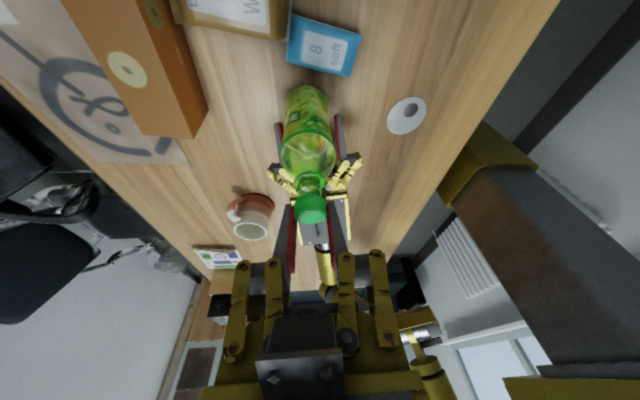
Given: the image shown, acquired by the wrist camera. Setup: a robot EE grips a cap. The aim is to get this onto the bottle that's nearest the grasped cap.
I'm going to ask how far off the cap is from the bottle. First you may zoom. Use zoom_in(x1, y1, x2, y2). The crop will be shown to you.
zoom_in(270, 150, 370, 250)
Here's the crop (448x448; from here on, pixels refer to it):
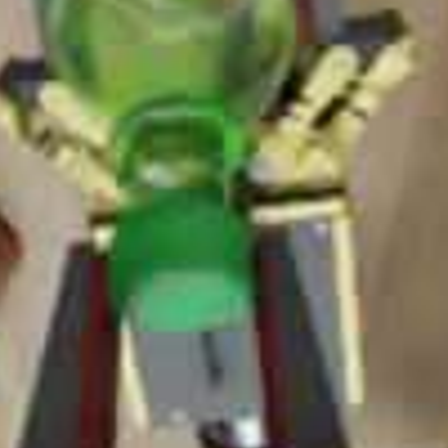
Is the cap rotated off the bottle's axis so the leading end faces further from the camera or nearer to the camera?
Nearer
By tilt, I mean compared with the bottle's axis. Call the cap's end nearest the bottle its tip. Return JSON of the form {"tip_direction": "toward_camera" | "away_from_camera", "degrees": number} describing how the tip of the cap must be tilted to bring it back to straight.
{"tip_direction": "away_from_camera", "degrees": 10.3}
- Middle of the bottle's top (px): [178, 195]
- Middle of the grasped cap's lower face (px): [179, 232]
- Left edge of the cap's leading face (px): [112, 235]
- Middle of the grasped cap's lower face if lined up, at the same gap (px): [179, 234]
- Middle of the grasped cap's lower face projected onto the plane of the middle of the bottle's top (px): [178, 194]
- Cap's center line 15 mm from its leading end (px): [182, 296]
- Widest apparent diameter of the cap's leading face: 134 px
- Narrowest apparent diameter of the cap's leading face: 68 px
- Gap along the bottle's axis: 11.2 mm
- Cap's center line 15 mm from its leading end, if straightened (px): [181, 289]
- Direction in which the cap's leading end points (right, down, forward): [-0.06, -0.86, 0.51]
